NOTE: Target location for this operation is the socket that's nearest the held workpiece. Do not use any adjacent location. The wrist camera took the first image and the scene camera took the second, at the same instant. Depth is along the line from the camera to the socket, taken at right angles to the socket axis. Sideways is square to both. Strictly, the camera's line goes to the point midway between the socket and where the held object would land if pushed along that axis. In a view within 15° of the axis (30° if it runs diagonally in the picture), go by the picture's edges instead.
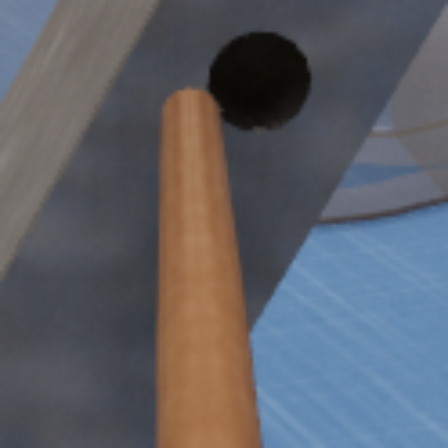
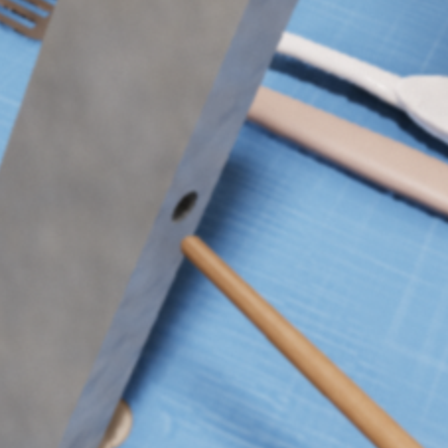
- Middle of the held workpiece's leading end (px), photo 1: (190, 110)
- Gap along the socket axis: 4.6 mm
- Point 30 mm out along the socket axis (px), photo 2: (321, 299)
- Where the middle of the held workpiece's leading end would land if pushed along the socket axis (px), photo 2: (164, 226)
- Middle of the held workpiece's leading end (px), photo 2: (185, 240)

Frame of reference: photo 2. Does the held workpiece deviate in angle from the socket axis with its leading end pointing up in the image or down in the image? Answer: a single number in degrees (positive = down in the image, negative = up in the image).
-8.9

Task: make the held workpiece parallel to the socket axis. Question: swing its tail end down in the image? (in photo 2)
No
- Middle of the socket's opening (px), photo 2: (184, 207)

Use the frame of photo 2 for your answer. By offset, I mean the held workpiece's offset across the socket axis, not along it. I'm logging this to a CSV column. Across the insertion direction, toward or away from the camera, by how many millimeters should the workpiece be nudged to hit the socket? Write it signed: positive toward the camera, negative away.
-2.2
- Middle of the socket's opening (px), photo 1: (259, 82)
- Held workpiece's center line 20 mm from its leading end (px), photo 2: (266, 319)
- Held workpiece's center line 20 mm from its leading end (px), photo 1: (197, 240)
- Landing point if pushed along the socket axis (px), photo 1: (180, 92)
